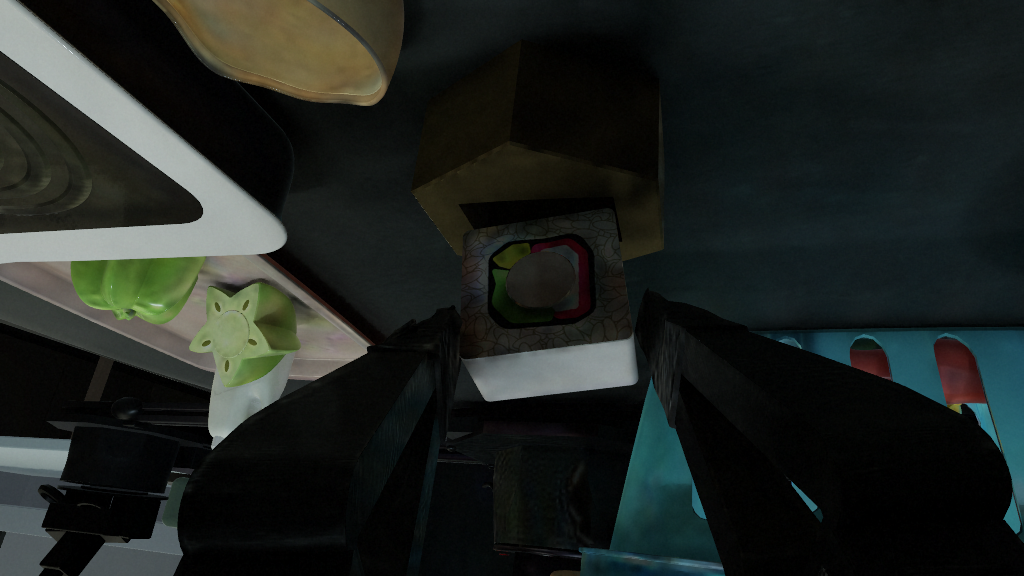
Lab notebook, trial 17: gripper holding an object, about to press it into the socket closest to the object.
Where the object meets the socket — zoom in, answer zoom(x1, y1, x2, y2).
zoom(430, 90, 770, 430)
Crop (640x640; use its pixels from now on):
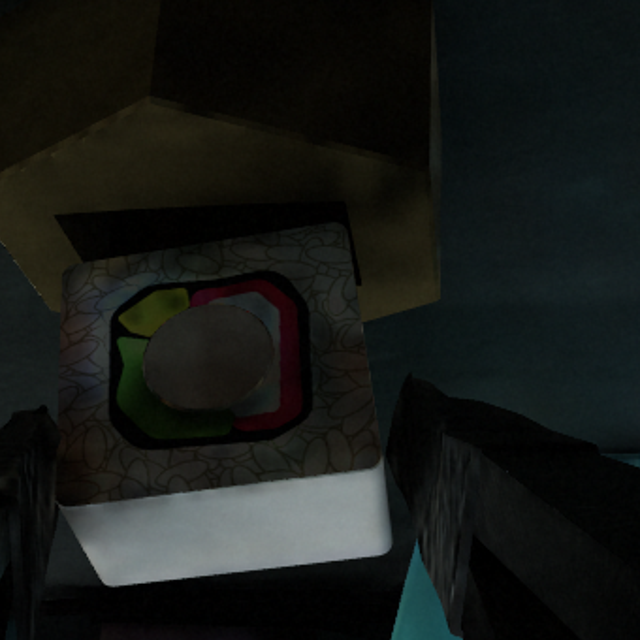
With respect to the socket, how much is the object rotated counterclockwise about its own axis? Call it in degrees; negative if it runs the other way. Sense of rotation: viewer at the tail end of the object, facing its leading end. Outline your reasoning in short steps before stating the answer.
Across its leading end, its midline runs from (82, 314) to (352, 273)
Matched to the socket, that would run from (84, 316) to (351, 270)
So it's rolled about 2° clockwise
Answer: -2
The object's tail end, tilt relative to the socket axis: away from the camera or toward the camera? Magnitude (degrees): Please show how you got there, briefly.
If it were straight, the object would be seen about 63° from end-on
It's seen about 51° from end-on
Its tail end leans 63 - 51 = 12° toward the camera, so its leading end points away from the camera
Answer: toward, 12 degrees
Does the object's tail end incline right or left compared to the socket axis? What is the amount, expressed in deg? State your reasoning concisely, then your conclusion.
Leading end at (215, 294)
30 mm back along its center line: (227, 486)
If it were straight, that would be at (196, 507)
The difference has a component of 29.0 px right
At about 8.15 px/mm, that's 29.0 / 8.15 = 3.6 mm
Its tail end leans asin(3.6 / 30) = 7° that way, so its leading end points left
Answer: right, 7 degrees
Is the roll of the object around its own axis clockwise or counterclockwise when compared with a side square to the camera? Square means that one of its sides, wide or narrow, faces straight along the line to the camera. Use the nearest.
counterclockwise
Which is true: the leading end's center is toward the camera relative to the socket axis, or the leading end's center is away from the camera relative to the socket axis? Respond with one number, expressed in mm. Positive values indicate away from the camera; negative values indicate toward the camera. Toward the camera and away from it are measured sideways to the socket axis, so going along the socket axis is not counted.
0.2
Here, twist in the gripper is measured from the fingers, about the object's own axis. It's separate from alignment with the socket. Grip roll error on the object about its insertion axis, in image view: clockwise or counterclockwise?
counterclockwise
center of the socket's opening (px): (212, 251)
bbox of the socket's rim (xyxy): [52, 199, 362, 294]
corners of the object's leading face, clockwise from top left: (61, 265), (345, 219), (358, 320), (101, 358)
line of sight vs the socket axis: 61 degrees
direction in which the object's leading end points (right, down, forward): [-0.02, -0.81, 0.59]
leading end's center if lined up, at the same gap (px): (208, 292)
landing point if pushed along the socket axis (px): (218, 252)
